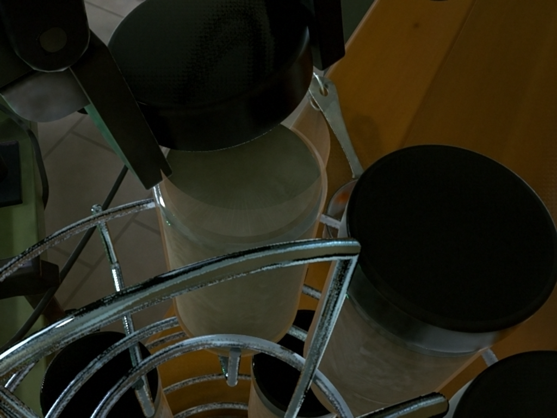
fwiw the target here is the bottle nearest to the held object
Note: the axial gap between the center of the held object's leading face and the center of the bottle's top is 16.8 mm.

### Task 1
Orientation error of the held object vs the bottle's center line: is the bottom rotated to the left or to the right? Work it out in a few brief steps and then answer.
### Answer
Bottom at (217, 77)
10 mm back along its center line: (205, 43)
If it were straight, that would be at (216, 43)
The difference has a component of 10.6 px to the left
At about 4.62 px/mm, that's 10.6 / 4.62 = 2.3 mm
Its rear end leans asin(2.3 / 10) = 13° that way, so its bottom points to the right
Answer: right

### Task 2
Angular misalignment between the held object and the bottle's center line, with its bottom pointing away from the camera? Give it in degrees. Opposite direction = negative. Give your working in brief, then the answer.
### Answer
Bottom at (217, 77)
10 mm back along its center line: (205, 43)
If it were straight, that would be at (216, 43)
The difference has a component of 1.1 px further from the camera
At about 3.13 px/mm, that's 1.1 / 3.13 = 0.4 mm
Its rear end leans asin(0.4 / 10) = 2° that way, so its bottom points nearer to the camera
Answer: -2

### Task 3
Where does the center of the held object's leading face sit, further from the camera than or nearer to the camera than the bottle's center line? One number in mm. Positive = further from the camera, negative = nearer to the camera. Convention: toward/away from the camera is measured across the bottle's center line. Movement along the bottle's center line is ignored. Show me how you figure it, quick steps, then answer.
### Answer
Bottom at (217, 77), bottle at (240, 170)
Gap along the axis ≈ 16.8 mm
Pushed straight on, it lands at (218, 125)
Its miss has a component of 44.3 px further from the camera
Scale that way ≈ 3.12 px/mm
Offset = 44.3 / 3.12 = 14.2 mm
Answer: 14.2
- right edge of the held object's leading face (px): (313, 62)
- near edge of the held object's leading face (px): (214, 151)
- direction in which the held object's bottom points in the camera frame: [0.16, 0.56, 0.81]
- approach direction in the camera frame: [-0.07, 0.54, 0.84]
